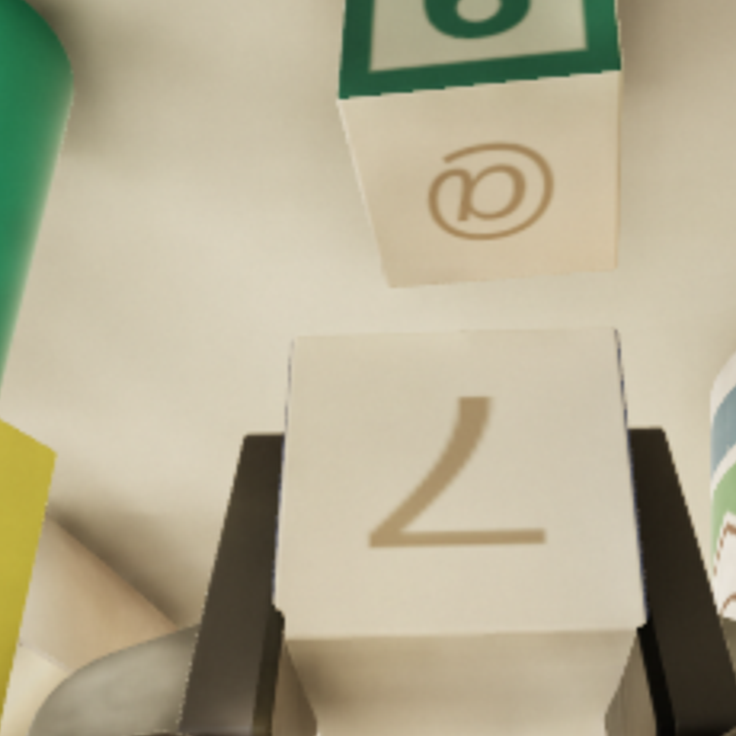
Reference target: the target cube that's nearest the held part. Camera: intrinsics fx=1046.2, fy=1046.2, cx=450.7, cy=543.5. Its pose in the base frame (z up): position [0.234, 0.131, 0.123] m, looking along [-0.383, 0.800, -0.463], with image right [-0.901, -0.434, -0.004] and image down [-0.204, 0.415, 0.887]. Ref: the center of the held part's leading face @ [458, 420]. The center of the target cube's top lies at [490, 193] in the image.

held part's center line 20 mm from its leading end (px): [461, 595]
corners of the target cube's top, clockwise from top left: [333, 97], [625, 67], [619, 273], [384, 292]
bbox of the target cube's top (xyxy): [333, 67, 625, 292]
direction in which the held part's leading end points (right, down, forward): [-0.01, -0.89, 0.46]
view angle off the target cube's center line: 44 degrees
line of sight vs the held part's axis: 56 degrees
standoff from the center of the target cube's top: 30 mm
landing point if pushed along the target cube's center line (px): [458, 205]
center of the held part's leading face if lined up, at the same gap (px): [494, 410]

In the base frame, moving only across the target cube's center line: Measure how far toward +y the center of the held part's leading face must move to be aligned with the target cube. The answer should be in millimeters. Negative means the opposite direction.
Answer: -3

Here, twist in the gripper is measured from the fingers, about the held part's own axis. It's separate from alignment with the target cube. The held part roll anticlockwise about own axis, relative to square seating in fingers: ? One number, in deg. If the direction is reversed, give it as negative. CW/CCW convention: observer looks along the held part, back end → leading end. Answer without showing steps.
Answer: 1

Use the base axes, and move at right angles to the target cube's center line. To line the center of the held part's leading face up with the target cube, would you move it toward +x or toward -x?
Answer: -x

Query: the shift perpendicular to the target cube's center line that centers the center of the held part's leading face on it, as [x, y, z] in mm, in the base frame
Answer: [-2.5, -3.2, 0.0]

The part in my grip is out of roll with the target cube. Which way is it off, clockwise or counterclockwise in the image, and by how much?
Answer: Clockwise, by 5°.

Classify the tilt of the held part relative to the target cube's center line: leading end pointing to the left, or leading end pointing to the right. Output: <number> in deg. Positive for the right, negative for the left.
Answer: -1

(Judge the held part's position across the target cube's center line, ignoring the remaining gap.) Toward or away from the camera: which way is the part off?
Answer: Away from the camera
